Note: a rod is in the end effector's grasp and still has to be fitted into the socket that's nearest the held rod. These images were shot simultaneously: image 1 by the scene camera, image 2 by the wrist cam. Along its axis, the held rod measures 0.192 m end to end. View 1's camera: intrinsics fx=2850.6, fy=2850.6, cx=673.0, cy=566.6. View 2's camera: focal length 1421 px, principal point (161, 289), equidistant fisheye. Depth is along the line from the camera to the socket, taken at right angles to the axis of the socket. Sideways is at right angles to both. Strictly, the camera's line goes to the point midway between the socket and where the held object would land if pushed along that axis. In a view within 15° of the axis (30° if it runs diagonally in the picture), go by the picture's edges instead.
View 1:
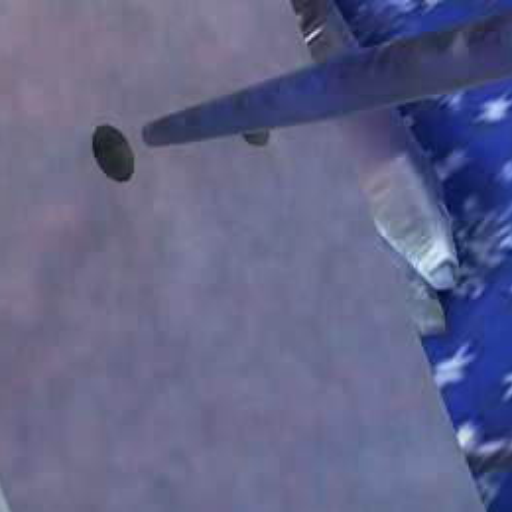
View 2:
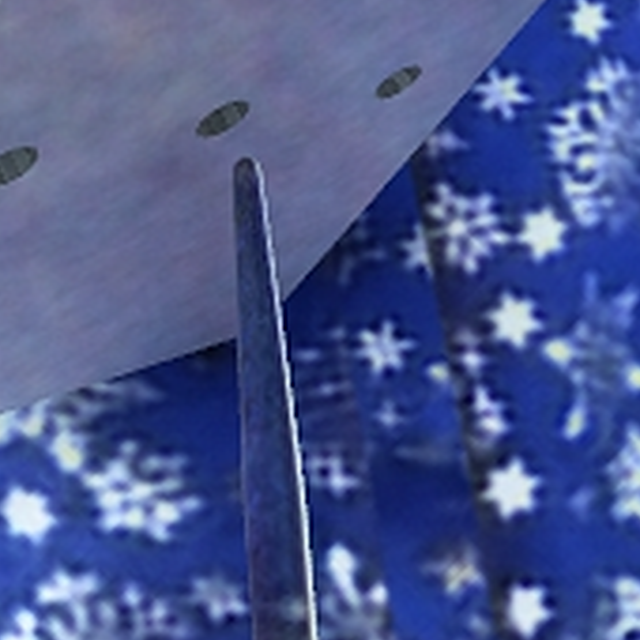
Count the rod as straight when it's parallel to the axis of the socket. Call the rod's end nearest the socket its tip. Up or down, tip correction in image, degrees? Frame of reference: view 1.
Down 5°

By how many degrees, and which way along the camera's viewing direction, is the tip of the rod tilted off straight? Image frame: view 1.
24° away from the camera

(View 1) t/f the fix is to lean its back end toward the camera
false

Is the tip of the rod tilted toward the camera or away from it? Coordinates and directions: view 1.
away
